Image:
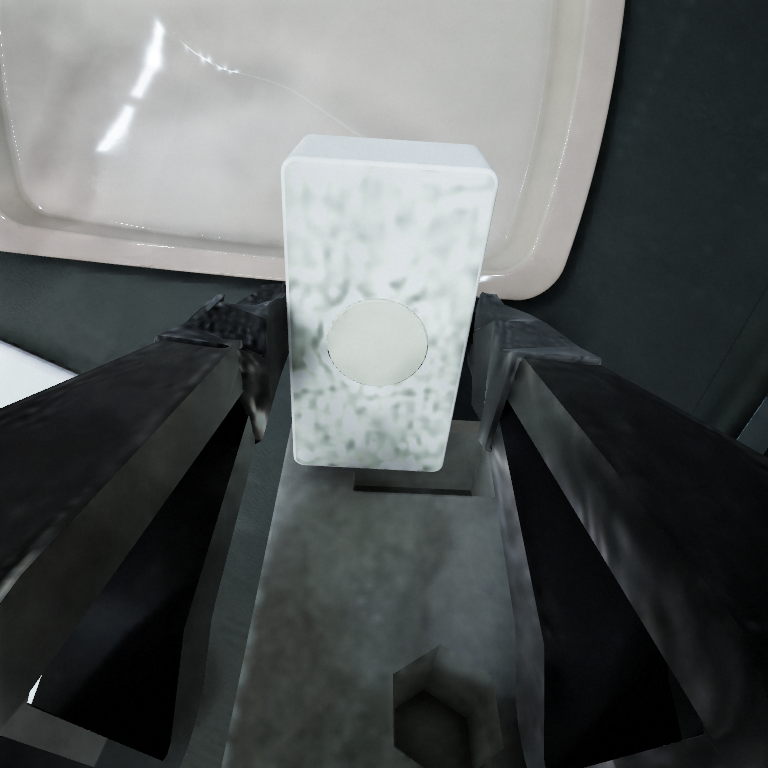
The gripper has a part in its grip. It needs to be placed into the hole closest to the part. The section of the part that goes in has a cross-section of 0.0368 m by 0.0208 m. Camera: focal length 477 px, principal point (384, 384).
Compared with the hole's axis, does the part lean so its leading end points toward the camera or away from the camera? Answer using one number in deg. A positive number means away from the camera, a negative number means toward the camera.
-4
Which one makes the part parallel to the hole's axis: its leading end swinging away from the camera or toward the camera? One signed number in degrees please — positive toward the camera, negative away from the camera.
-4
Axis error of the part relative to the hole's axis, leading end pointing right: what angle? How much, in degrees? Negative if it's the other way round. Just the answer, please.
1
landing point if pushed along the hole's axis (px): (369, 447)
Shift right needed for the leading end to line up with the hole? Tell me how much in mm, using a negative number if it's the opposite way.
15.3
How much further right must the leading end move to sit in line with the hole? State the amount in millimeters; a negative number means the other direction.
15.3
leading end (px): (369, 440)
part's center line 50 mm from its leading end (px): (380, 260)
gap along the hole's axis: 2.7 mm
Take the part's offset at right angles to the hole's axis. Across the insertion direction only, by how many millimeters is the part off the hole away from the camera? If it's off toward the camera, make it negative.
+1.8 mm
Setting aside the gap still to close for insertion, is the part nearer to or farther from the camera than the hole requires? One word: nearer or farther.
farther
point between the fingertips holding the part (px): (379, 305)
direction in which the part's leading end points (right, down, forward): [-0.06, 0.80, 0.60]
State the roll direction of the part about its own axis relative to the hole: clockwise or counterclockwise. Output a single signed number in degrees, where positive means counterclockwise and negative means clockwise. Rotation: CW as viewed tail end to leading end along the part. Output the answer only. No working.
-1
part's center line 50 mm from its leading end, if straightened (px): (382, 268)
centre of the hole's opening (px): (425, 460)
